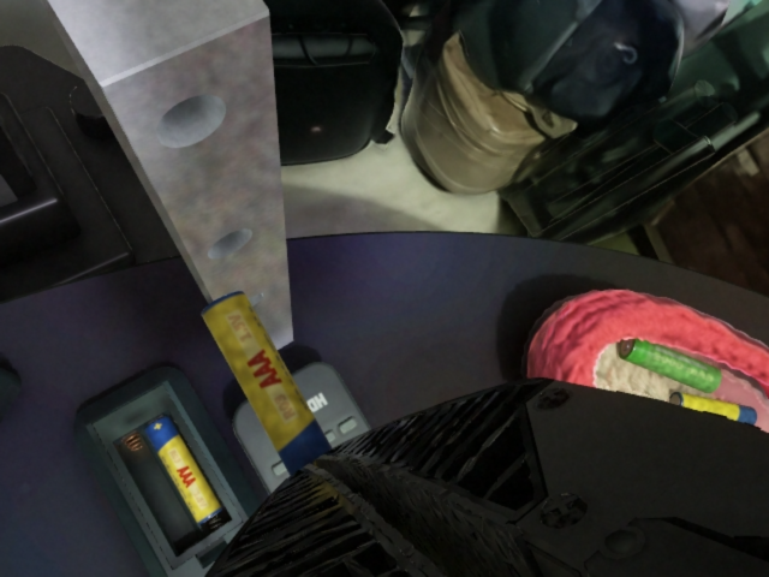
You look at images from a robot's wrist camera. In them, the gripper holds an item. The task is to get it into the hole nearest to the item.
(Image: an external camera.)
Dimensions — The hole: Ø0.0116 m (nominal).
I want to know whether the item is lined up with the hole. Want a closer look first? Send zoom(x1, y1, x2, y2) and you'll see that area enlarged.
zoom(60, 200, 320, 460)
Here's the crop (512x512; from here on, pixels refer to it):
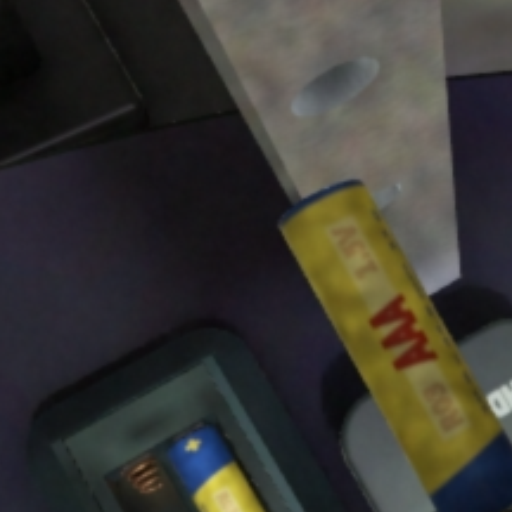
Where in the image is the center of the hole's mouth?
x=336, y=87
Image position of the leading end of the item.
x=319, y=200
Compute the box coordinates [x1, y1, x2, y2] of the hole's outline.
[291, 57, 379, 116]
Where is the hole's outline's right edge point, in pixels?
x=379, y=63
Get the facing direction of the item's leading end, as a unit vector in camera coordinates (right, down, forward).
[-0.51, -0.85, 0.11]
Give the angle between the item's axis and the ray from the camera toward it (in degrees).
77 degrees
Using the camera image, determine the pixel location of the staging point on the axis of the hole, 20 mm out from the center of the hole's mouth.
x=423, y=226
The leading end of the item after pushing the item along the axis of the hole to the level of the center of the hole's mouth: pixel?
x=264, y=111
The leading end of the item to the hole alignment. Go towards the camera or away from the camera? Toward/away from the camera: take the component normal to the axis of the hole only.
away
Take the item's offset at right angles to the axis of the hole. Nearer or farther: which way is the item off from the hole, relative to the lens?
Nearer
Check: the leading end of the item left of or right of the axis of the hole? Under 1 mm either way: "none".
left
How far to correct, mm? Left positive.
-8 mm
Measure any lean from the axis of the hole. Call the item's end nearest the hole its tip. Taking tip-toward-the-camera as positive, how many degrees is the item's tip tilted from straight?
4 degrees
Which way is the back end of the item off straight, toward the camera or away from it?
Away from the camera, by 4°.
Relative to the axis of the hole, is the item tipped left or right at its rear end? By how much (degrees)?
left, 2 degrees
